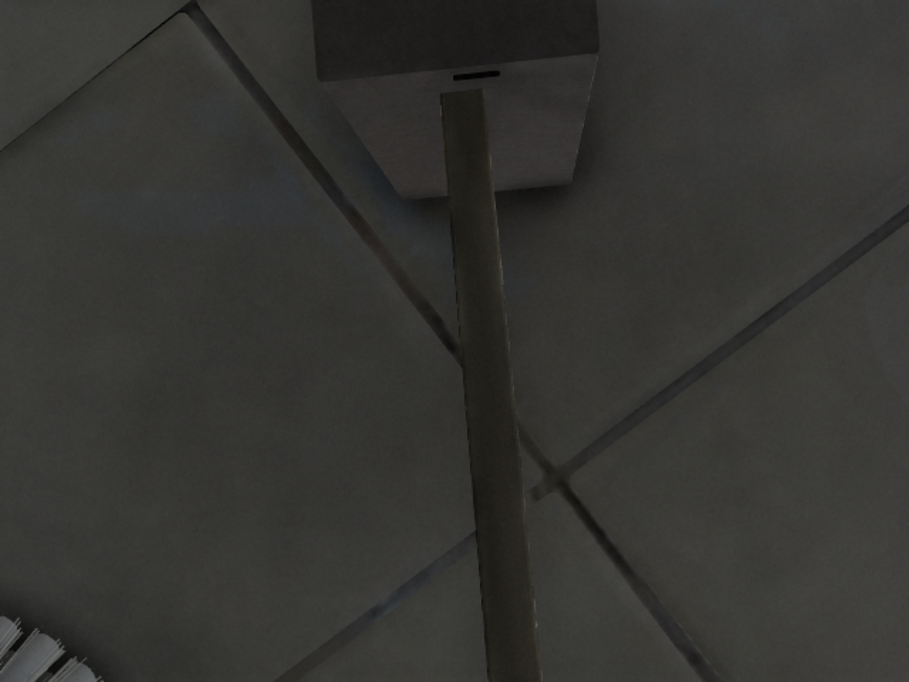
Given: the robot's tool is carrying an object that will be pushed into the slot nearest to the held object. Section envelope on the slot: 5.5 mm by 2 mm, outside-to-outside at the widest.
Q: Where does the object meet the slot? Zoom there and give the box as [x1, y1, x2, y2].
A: [310, 0, 710, 400]
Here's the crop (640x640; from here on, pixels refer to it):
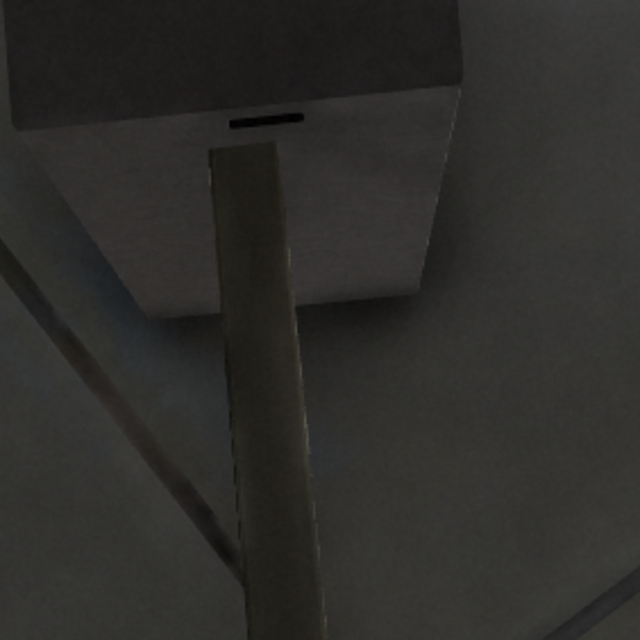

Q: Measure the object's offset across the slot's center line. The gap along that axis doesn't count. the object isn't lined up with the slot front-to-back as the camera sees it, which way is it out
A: forward, toward the camera

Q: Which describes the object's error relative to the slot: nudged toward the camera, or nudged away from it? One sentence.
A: It's nudged toward the camera.
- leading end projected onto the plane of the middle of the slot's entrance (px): x=239, y=102
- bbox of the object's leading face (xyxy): [206, 140, 279, 159]

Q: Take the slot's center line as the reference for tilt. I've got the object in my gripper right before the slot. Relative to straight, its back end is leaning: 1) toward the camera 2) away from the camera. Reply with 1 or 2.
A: 1
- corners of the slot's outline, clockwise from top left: x=225, y=120, x=303, y=112, x=304, y=121, x=228, y=129
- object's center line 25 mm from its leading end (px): x=275, y=494
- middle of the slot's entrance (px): x=265, y=120
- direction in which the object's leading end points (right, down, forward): [-0.08, -0.95, 0.29]
